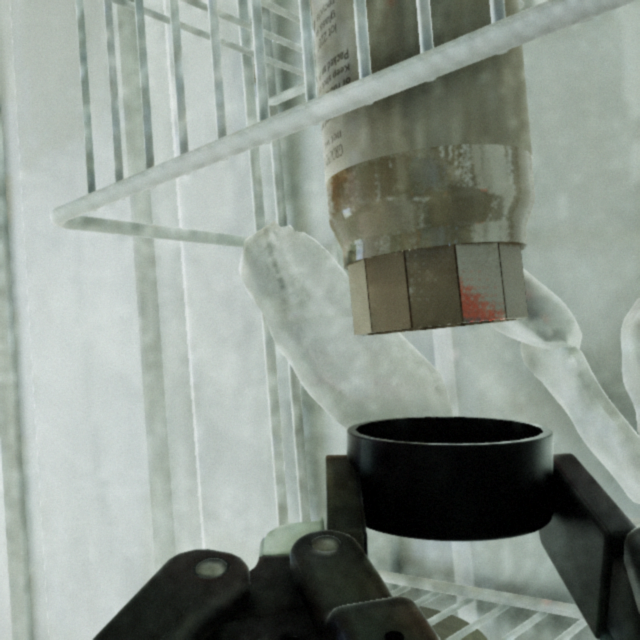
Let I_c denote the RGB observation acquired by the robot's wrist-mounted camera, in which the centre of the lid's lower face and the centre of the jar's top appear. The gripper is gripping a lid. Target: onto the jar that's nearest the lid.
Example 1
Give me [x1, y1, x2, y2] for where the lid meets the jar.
[250, 220, 550, 520]
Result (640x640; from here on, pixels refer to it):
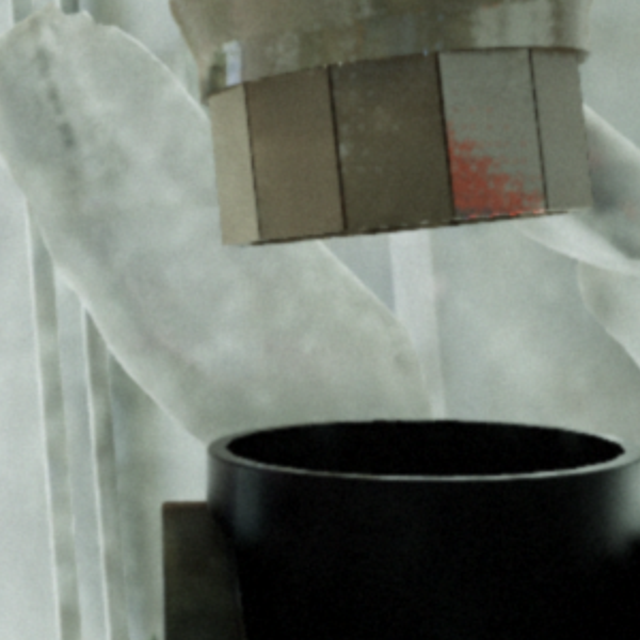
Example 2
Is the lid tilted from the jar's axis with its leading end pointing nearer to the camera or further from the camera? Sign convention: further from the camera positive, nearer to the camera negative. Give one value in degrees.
-1
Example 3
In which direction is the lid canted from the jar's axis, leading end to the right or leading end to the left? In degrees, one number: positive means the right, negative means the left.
5
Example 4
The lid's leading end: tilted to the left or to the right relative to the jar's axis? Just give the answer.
Right
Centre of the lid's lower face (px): (420, 445)
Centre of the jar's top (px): (406, 229)
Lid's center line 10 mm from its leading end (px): (422, 541)
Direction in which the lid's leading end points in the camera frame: [-0.02, -1.00, 0.01]
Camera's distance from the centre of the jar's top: 16.5 cm
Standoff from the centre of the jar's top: 22.5 mm
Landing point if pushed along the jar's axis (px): (399, 229)
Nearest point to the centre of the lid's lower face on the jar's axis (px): (427, 441)
